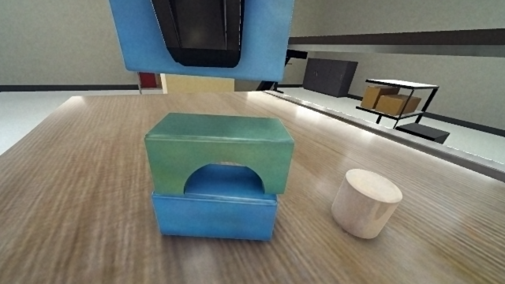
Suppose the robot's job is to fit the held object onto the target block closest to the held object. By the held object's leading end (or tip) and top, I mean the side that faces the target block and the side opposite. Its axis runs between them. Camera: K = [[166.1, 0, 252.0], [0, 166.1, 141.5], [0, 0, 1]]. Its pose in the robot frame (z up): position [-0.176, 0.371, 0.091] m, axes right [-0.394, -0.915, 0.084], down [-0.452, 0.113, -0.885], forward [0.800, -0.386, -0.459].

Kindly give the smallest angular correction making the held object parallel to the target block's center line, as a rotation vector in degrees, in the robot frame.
[0, 0, 0]
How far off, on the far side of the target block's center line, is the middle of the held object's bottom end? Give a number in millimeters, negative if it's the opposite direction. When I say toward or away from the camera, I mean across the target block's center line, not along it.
11.8
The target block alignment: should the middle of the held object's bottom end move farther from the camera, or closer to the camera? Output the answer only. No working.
closer
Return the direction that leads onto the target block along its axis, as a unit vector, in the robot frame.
[0.00, 0.00, -1.00]
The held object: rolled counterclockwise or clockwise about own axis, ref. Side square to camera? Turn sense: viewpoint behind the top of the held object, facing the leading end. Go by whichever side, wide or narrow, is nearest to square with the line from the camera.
clockwise
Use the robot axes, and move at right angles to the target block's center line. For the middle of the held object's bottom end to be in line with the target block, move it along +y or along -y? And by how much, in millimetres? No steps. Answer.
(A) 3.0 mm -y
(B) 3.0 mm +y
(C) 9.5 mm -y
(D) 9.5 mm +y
A
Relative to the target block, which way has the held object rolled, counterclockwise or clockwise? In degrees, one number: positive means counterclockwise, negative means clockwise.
0
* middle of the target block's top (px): [224, 124]
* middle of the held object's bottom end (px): [211, 73]
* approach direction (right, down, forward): [-0.08, 0.88, 0.46]
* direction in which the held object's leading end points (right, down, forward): [-0.08, 0.88, 0.46]
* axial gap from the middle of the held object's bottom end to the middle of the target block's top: 21.5 mm
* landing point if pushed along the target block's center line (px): [213, 116]
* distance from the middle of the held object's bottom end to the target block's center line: 13.2 mm
